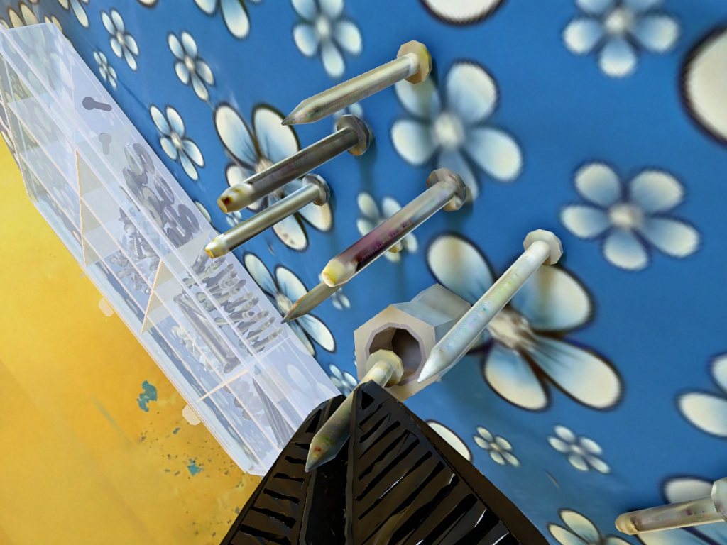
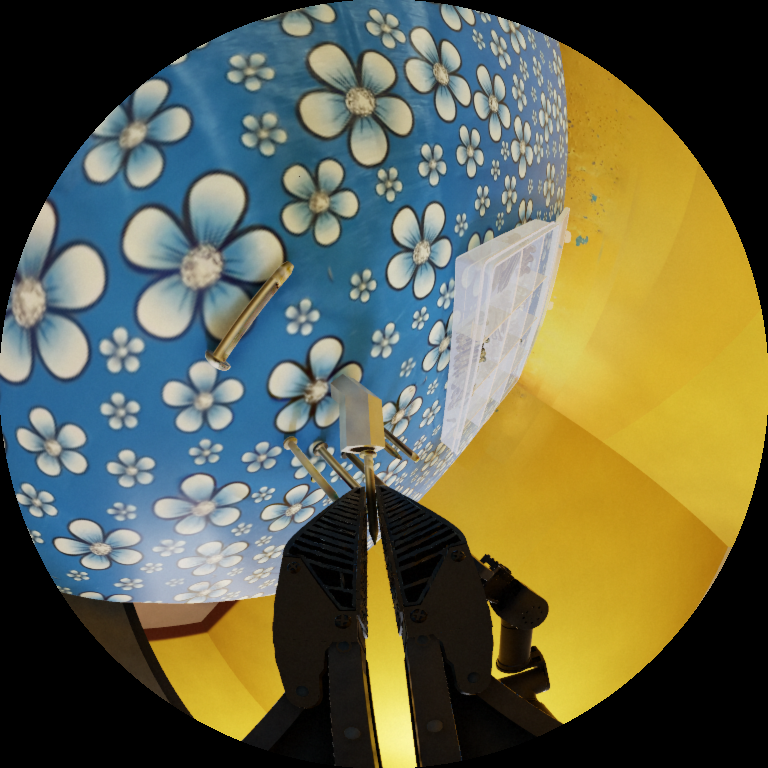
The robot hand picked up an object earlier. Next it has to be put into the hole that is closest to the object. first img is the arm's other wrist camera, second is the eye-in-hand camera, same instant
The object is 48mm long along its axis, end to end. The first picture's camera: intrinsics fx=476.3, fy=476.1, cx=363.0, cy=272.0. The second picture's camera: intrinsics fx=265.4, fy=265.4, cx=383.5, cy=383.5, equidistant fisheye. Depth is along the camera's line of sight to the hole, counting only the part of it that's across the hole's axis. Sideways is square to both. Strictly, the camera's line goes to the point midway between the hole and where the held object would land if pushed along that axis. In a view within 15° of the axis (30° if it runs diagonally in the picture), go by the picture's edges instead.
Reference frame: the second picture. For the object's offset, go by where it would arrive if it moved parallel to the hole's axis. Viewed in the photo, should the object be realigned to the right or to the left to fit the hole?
Left
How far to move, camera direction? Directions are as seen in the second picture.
1.7 mm away from the camera.
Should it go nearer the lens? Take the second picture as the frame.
No
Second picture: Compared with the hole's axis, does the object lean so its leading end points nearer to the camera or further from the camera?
further
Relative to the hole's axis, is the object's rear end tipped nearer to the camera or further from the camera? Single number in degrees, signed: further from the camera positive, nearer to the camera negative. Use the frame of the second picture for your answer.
-10
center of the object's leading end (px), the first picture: [386, 365]
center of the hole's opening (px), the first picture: [394, 353]
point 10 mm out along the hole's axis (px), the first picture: [381, 360]
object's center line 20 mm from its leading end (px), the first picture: [362, 396]
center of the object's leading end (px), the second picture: [367, 451]
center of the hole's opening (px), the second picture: [362, 449]
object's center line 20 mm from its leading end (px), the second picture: [370, 488]
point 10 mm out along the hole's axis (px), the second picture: [363, 468]
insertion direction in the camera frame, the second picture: [-0.08, -0.90, 0.43]
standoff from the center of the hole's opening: 1.3 mm
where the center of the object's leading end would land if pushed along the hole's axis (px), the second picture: [367, 448]
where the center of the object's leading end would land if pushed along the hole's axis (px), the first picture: [388, 364]
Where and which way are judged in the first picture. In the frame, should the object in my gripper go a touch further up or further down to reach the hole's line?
up
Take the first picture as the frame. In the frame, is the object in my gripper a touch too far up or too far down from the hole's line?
down
